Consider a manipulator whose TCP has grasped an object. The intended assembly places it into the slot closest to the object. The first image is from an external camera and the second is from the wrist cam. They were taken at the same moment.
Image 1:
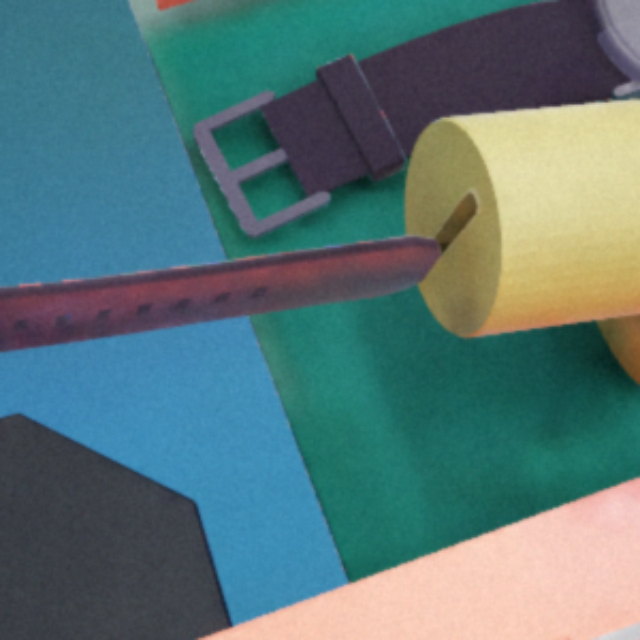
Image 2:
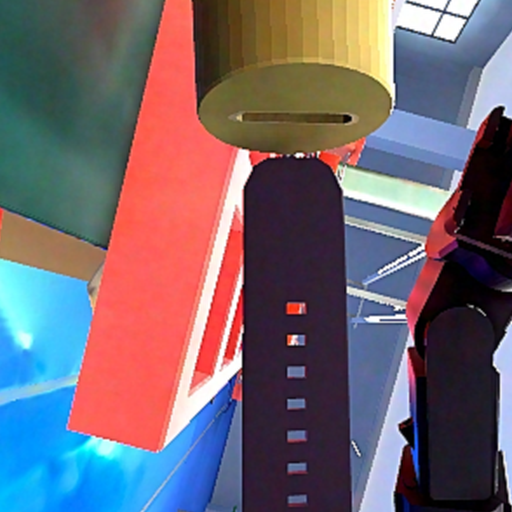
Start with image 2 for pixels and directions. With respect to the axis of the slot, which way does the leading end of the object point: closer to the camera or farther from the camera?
farther
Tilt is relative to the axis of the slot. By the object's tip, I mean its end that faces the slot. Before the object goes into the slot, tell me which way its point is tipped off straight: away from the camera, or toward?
Away
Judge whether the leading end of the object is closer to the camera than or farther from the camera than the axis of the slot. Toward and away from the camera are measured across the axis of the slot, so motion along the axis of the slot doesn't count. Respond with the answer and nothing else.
farther
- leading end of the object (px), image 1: [429, 262]
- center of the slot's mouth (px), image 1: [451, 228]
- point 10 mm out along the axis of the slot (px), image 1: [396, 234]
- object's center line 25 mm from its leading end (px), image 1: [287, 276]
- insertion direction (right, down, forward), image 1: [0.92, -0.11, 0.38]
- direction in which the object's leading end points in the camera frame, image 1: [0.93, -0.09, 0.37]
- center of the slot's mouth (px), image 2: [295, 117]
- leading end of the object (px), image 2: [292, 158]
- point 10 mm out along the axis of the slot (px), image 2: [297, 170]
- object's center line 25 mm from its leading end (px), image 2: [296, 282]
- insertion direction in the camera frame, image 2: [-0.04, -1.00, -0.02]
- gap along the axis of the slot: 5.6 mm
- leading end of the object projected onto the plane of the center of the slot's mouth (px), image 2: [291, 130]
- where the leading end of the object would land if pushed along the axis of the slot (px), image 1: [460, 258]
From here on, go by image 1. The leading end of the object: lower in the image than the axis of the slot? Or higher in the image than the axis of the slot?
lower
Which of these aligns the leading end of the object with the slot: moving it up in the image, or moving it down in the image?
up
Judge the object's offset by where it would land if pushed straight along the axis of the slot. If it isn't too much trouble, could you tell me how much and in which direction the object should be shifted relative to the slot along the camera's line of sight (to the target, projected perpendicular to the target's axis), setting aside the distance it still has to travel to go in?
2.2 mm away from the camera
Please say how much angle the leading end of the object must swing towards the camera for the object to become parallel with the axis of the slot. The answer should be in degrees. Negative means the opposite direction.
-1.1
